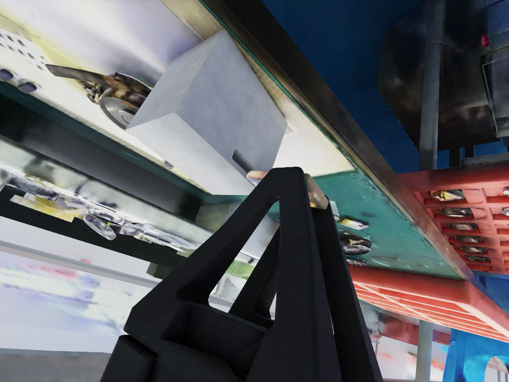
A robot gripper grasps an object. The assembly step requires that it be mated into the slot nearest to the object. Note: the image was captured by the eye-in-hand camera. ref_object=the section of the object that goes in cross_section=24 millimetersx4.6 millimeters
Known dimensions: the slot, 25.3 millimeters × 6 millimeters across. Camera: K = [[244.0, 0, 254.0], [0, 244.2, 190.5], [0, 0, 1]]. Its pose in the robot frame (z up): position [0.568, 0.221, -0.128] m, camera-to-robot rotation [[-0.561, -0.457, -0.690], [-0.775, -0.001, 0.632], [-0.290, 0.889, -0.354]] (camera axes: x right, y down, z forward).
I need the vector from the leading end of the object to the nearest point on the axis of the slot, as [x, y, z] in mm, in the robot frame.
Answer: [6.2, 0.0, -7.9]

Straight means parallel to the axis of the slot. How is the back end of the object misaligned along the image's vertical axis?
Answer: Tilted down

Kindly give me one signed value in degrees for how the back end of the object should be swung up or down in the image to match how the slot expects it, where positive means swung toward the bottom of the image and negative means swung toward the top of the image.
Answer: -5°

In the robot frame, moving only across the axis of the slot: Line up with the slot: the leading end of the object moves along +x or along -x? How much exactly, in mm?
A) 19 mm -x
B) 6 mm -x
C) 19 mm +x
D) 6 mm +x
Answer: D

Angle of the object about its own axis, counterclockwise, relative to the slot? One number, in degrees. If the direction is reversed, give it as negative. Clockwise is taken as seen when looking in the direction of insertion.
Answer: 0

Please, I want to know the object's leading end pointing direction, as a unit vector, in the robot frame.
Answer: [0.00, 0.99, -0.11]

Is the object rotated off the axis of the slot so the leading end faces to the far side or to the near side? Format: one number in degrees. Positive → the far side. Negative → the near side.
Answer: 3

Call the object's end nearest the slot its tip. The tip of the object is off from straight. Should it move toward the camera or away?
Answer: toward

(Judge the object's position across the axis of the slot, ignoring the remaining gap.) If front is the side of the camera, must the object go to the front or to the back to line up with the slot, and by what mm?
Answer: To the front, 1 mm.

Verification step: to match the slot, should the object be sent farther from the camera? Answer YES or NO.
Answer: NO

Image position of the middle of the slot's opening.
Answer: (248,167)

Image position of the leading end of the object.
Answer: (259,186)

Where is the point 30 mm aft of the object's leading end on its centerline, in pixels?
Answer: (311,191)

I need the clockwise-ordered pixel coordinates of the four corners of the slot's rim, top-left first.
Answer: (235,148), (262,175), (259,184), (231,157)

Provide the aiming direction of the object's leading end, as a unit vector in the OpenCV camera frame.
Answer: [-0.74, -0.10, 0.67]

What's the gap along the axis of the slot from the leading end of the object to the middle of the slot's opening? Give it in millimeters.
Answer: 6 mm

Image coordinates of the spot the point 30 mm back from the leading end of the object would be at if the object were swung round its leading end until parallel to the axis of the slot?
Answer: (313,185)

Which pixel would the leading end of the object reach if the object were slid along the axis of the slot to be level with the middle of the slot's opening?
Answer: (250,186)
